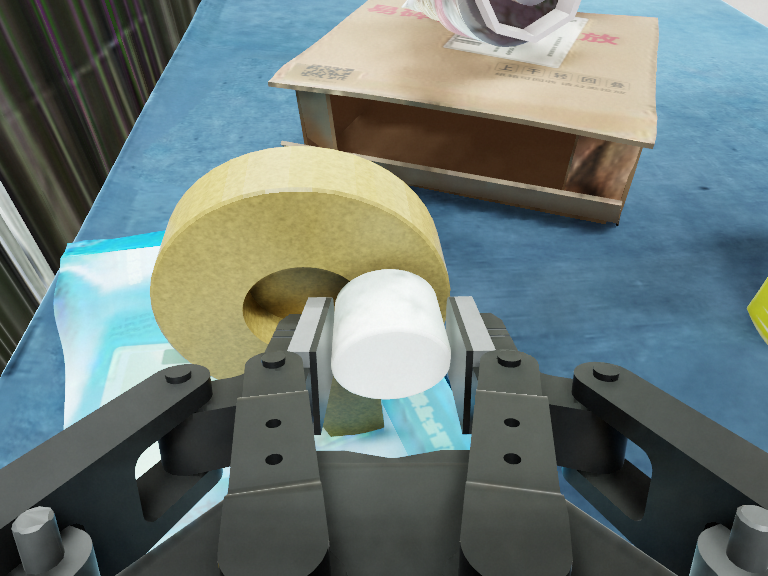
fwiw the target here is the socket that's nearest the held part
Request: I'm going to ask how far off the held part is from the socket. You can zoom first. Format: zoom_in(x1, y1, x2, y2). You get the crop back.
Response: zoom_in(120, 40, 560, 480)
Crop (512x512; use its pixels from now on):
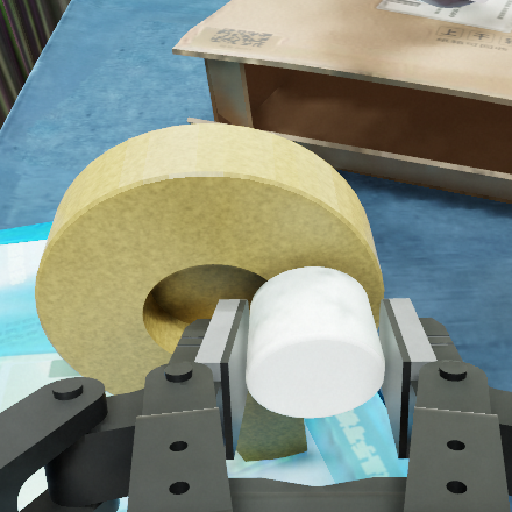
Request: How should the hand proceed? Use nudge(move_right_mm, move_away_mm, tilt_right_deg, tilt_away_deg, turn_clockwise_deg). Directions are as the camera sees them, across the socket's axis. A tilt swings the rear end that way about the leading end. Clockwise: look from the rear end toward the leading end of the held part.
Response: nudge(-24.9, 5.2, 1, -2, 0)
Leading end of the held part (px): (309, 307)
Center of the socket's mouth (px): (215, 317)
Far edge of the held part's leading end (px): (308, 345)
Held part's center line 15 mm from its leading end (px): (313, 352)
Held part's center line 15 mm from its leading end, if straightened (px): (314, 351)
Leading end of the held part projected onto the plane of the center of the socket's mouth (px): (308, 299)
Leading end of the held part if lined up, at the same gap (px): (215, 326)
